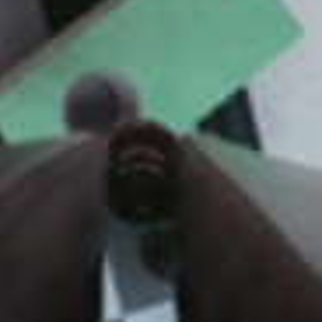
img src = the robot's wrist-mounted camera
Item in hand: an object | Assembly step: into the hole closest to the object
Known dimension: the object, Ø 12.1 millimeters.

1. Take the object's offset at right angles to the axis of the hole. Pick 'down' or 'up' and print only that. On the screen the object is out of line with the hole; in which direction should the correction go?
up
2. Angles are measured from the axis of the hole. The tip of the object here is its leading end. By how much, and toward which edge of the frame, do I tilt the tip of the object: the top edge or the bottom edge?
4.4° toward the bottom edge
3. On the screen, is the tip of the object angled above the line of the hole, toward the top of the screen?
Yes
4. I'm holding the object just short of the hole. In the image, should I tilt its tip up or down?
Down
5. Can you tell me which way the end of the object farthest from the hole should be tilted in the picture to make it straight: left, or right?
Right
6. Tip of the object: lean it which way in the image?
Left
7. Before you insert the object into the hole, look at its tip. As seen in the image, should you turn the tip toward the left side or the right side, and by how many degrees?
The left side, 15.0 degrees
